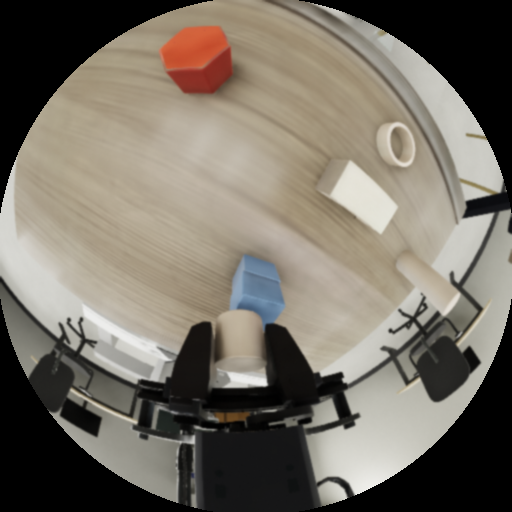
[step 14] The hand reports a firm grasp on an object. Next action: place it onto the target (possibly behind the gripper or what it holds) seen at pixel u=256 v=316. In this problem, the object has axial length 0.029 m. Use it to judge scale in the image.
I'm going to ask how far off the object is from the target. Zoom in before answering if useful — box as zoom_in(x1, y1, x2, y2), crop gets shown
zoom_in(180, 270, 330, 420)
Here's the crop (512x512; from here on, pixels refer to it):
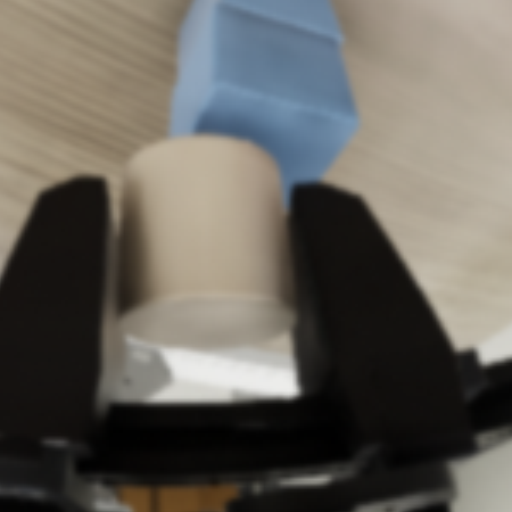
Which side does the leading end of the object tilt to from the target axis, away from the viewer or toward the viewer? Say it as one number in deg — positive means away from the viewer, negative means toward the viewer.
-8
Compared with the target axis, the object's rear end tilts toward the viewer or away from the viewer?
Away
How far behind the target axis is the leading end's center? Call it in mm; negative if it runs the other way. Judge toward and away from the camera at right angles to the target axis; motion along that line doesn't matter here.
-0.7
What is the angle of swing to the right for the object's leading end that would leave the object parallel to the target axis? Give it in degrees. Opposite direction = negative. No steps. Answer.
+1
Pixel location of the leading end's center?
(201, 177)
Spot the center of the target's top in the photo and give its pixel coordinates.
(260, 158)
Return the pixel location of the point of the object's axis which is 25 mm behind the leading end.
(206, 303)
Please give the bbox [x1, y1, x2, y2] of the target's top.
[162, 86, 364, 214]
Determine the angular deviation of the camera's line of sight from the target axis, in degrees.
48°
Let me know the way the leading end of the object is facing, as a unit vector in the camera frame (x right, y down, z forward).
[-0.09, -0.60, 0.79]
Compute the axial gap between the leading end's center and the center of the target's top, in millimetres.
4.6 mm
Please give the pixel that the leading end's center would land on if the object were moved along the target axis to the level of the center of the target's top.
(201, 158)
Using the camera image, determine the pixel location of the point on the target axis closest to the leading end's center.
(262, 176)
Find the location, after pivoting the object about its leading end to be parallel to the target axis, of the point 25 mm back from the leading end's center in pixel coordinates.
(202, 294)
